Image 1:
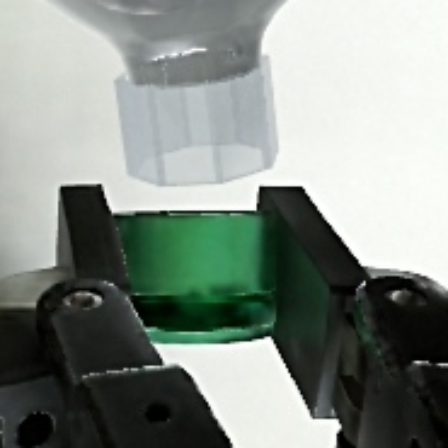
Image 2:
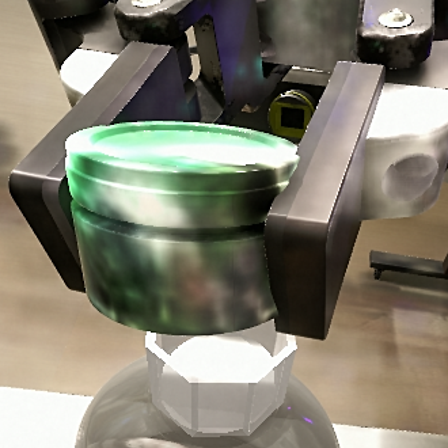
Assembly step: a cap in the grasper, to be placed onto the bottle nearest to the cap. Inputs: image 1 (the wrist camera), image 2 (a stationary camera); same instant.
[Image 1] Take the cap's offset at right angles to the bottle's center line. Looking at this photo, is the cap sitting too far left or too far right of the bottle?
It's sitting too far left.

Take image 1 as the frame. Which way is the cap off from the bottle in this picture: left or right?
left

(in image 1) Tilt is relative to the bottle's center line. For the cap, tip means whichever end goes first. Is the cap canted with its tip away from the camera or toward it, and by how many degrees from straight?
Tip away from the camera, 18°

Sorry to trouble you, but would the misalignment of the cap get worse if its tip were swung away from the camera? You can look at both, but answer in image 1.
Yes

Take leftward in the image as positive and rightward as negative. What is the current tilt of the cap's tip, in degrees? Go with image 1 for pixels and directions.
-6°

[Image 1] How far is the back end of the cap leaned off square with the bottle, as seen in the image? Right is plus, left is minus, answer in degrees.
-6°

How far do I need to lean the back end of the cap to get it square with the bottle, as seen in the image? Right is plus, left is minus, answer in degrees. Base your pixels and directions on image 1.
6°
